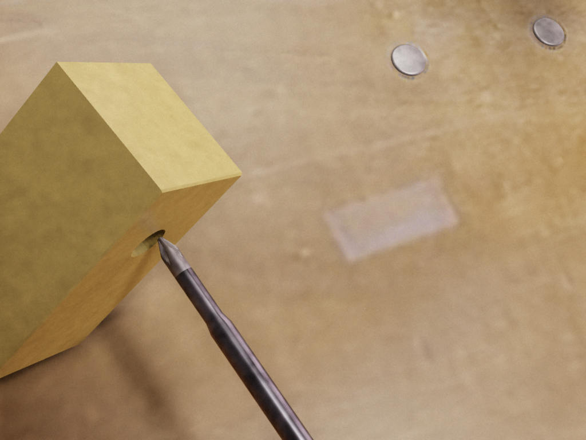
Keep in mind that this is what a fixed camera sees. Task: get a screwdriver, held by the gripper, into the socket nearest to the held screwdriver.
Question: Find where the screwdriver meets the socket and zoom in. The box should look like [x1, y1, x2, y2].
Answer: [100, 160, 260, 320]
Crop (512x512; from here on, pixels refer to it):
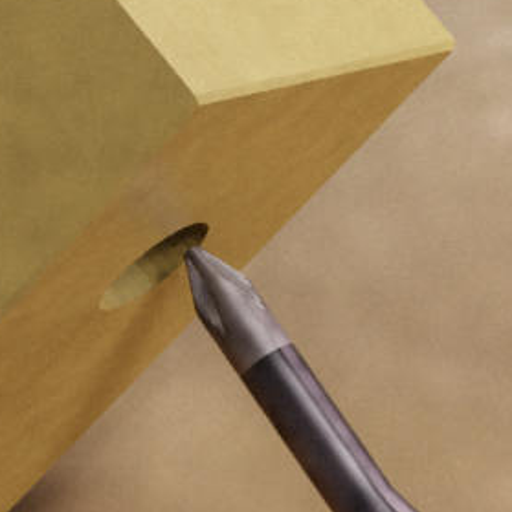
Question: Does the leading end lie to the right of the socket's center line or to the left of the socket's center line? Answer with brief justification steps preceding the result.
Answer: Leading end at [191, 250], socket at [154, 266]
Gap along the axis ≈ 0.8 mm
Pushed straight in, it lands at [185, 243]
Its miss has a component of 38.1 px to the right
Scale that way ≈ 12.7 px/mm
Offset = 38.1 / 12.7 = 3.0 mm
Final answer: right
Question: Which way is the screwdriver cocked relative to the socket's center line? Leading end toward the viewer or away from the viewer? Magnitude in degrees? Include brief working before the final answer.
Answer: If it were straight, the screwdriver would be seen about 76° from end-on
It's seen about 75° from end-on
Its rear end leans 76 - 75 = 1° toward the viewer, so its leading end points away from the viewer
Final answer: away, 1°
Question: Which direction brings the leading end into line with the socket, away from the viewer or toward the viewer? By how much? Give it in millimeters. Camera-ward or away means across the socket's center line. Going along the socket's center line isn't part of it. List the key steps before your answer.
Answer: Leading end at [191, 250], socket at [154, 266]
Gap along the axis ≈ 0.8 mm
Pushed straight in, it lands at [185, 243]
Its miss has a component of 0.8 px away from the viewer
Scale that way ≈ 3.07 px/mm
Offset = 0.8 / 3.07 = 0.3 mm
Final answer: toward, 0.3 mm
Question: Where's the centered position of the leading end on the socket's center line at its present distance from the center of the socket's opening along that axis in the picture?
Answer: [160, 273]
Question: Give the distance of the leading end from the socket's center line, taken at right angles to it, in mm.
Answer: 3.0 mm
